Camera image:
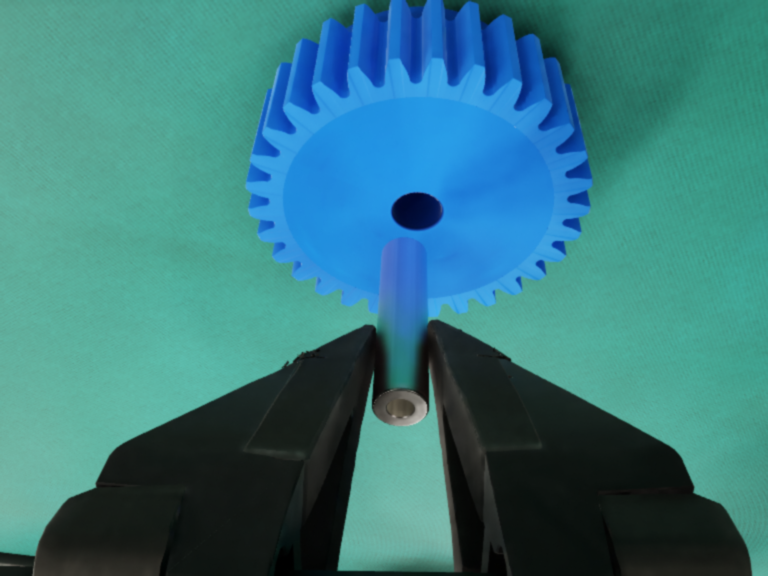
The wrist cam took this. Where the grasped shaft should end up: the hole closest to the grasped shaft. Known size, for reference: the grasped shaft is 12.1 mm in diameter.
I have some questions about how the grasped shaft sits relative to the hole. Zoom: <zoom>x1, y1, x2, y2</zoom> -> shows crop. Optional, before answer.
<zoom>280, 120, 550, 390</zoom>
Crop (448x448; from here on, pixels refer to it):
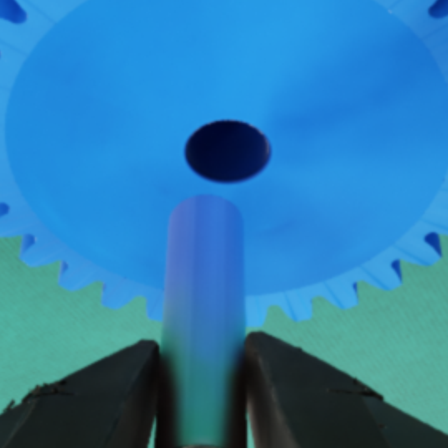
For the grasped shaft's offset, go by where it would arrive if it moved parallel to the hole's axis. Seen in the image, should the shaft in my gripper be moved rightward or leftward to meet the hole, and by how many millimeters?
Rightward, 3 mm
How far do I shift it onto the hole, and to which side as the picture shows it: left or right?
3 mm to the right
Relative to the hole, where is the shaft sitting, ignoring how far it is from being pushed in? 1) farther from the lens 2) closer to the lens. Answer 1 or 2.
2
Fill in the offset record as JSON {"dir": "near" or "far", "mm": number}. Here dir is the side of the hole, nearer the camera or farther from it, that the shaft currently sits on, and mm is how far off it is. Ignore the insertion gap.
{"dir": "near", "mm": 2}
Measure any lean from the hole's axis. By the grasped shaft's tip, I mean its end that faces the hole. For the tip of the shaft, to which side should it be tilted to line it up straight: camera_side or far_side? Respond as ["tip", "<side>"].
["tip", "camera_side"]
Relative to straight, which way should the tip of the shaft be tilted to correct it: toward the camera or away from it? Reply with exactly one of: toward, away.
toward
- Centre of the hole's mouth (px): x=227, y=153
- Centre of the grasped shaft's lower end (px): x=206, y=223
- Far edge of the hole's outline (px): x=227, y=182
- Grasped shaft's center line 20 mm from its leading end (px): x=204, y=305
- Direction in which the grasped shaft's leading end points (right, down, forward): [0.04, -0.64, 0.77]
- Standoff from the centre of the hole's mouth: 19 mm
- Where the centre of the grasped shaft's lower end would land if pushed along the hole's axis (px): x=207, y=144
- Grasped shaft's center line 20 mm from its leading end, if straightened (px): x=204, y=320
